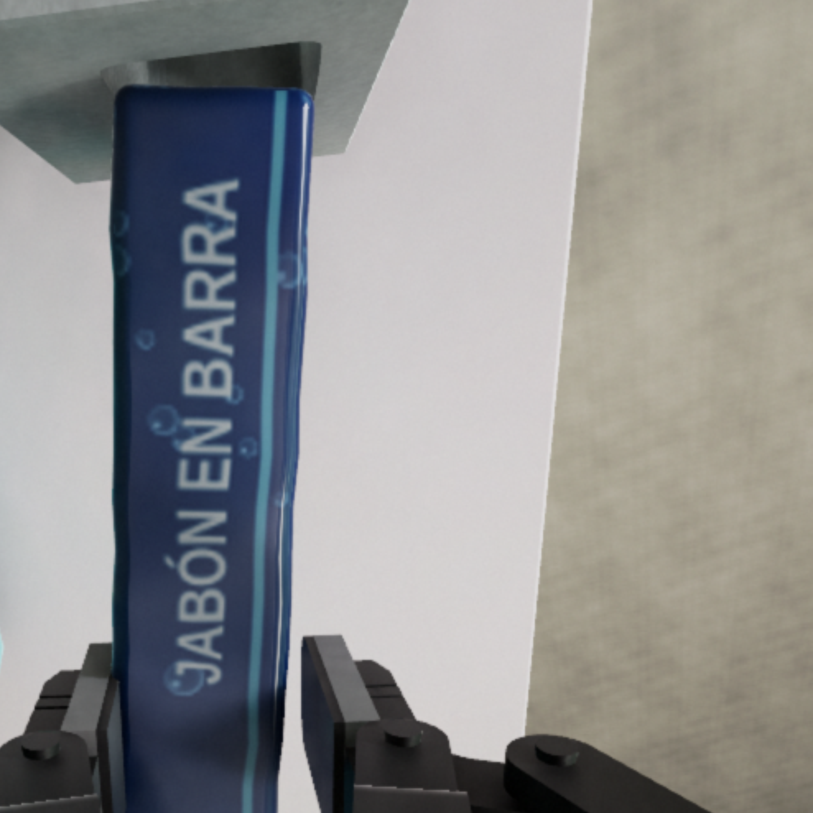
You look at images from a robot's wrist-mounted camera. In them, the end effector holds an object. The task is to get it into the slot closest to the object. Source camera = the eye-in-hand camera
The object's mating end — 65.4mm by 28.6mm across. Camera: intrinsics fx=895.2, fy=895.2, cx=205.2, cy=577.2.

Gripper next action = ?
Tilt the object's rear end 7° right, pivoting on its leading end. Roll it 4° counterclockwise, as seen from its rear end. Shift the object 1.9 mm right and 0.9 mm to the far side. Then guide it straight in.
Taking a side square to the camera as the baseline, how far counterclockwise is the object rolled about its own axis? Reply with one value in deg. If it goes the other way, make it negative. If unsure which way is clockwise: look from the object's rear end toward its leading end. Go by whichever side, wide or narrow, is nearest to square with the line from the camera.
0
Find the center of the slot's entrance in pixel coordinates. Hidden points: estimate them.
(222, 113)
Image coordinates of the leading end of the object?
(212, 131)
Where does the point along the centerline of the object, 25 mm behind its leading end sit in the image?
(208, 287)
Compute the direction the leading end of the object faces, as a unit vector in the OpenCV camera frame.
[0.03, -0.97, -0.26]
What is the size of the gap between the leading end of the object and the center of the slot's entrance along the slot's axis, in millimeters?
2.7 mm
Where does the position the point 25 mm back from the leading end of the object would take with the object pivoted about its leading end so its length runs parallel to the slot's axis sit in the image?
(225, 287)
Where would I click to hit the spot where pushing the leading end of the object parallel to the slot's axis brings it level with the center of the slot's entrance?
(211, 113)
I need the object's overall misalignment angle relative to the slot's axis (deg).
7°
